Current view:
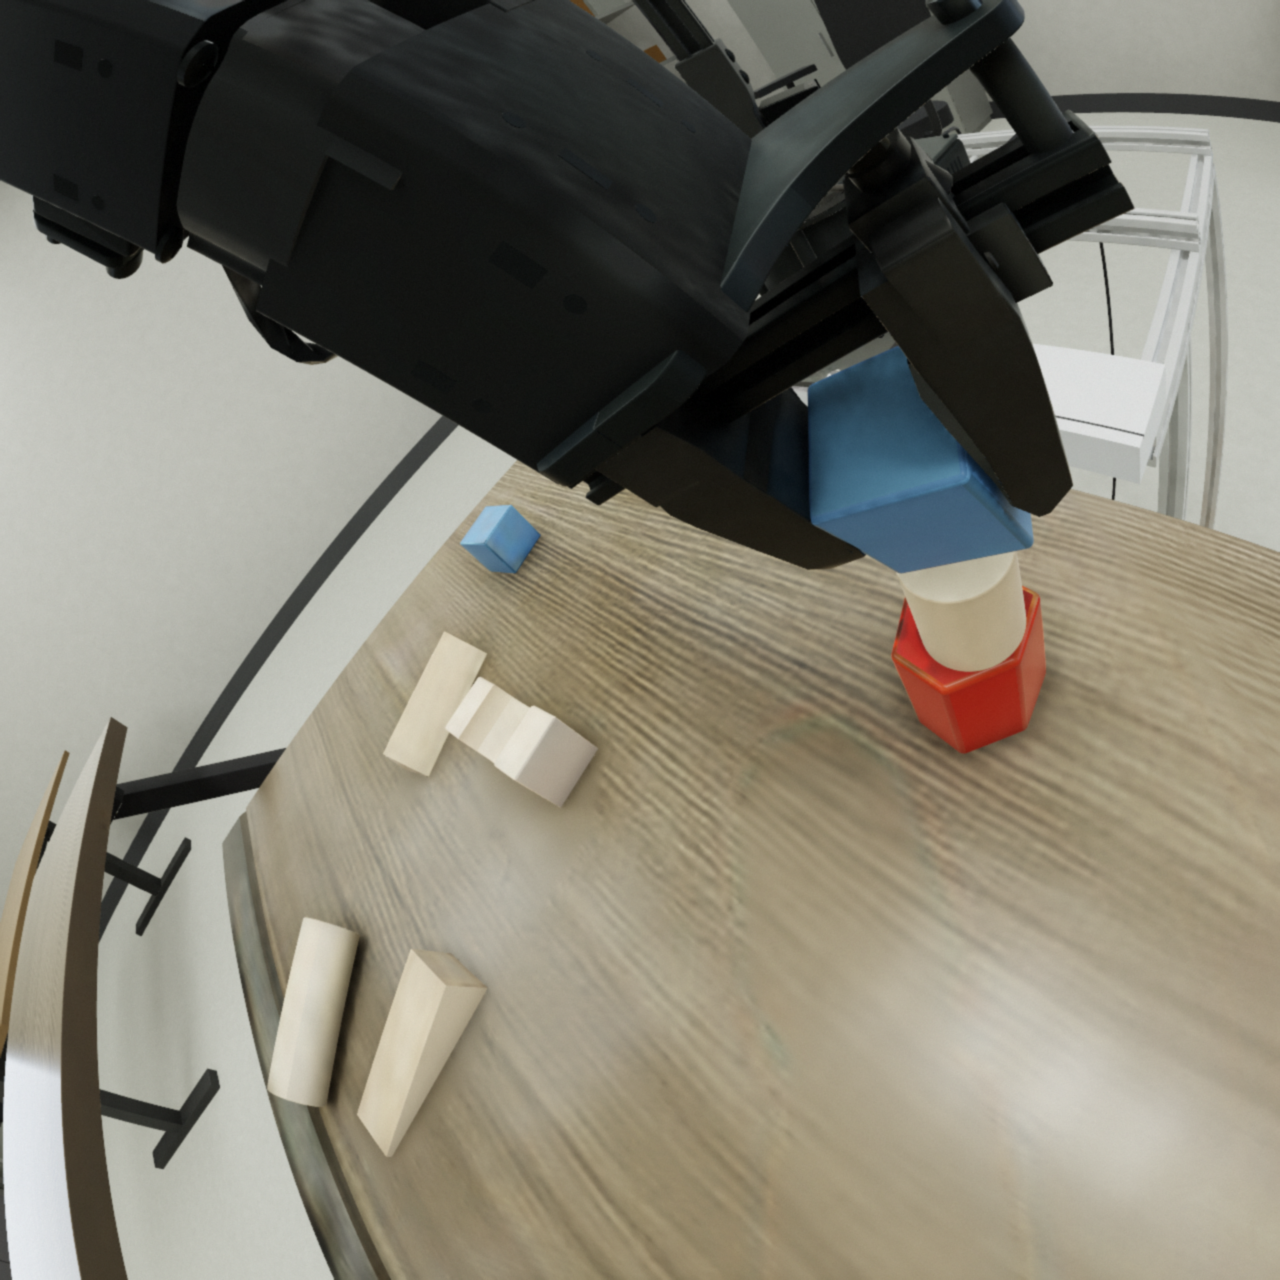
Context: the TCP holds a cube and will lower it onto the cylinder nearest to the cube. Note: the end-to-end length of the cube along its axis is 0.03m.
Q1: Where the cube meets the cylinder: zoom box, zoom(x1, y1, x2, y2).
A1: zoom(790, 320, 1220, 750)
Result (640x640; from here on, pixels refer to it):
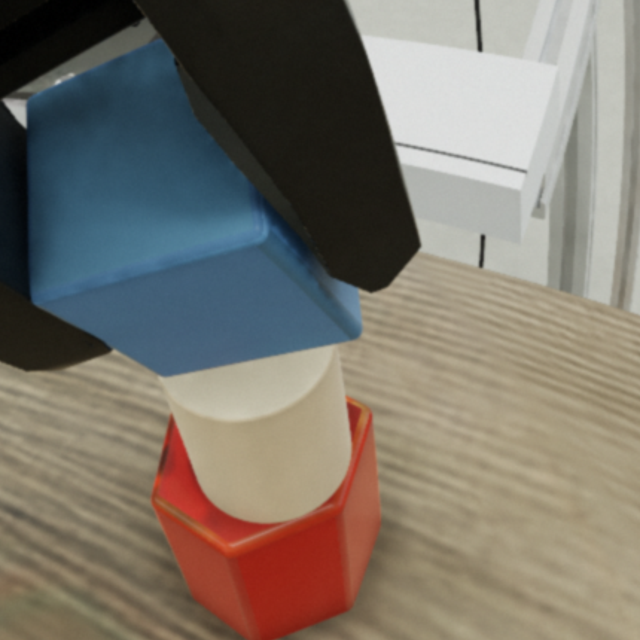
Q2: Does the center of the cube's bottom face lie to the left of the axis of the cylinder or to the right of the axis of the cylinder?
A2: right
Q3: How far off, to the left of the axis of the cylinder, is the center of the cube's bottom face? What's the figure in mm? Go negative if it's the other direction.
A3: -4.3
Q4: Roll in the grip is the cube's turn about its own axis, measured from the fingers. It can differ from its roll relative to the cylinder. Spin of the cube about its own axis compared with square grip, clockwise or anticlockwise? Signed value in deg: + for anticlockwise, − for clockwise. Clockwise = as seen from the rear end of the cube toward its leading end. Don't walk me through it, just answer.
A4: -6
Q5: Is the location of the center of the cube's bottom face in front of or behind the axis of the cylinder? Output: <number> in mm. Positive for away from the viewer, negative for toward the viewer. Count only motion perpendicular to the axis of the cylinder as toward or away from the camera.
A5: -6.4
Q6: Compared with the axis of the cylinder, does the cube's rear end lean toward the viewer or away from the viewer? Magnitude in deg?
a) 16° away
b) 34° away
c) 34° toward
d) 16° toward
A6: d
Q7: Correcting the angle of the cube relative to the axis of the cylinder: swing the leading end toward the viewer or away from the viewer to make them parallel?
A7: toward
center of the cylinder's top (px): (243, 341)
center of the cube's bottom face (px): (250, 259)
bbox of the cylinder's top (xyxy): [153, 272, 334, 419]
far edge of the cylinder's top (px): (225, 276)
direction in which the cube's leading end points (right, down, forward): [0.79, 0.21, 0.58]
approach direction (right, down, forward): [0.54, 0.54, 0.65]
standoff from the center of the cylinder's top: 22.0 mm
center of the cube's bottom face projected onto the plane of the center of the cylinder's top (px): (278, 366)
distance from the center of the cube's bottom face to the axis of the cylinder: 7.7 mm
